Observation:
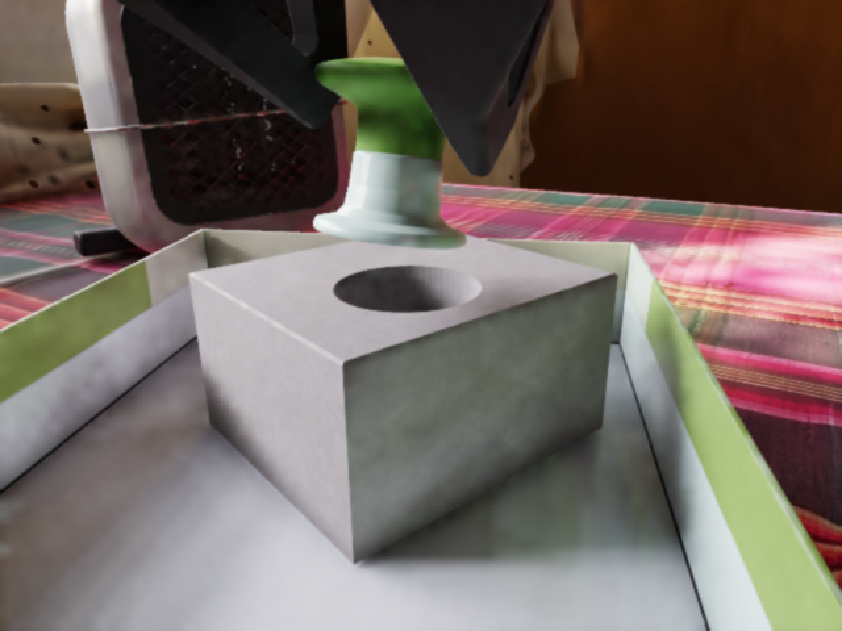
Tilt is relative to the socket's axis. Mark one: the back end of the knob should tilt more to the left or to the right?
left

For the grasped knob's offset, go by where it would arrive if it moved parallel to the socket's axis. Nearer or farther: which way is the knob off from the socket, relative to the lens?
Nearer

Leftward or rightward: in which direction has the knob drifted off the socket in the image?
Leftward

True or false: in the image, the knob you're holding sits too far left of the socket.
True

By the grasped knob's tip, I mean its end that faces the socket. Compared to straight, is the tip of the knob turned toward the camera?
Yes
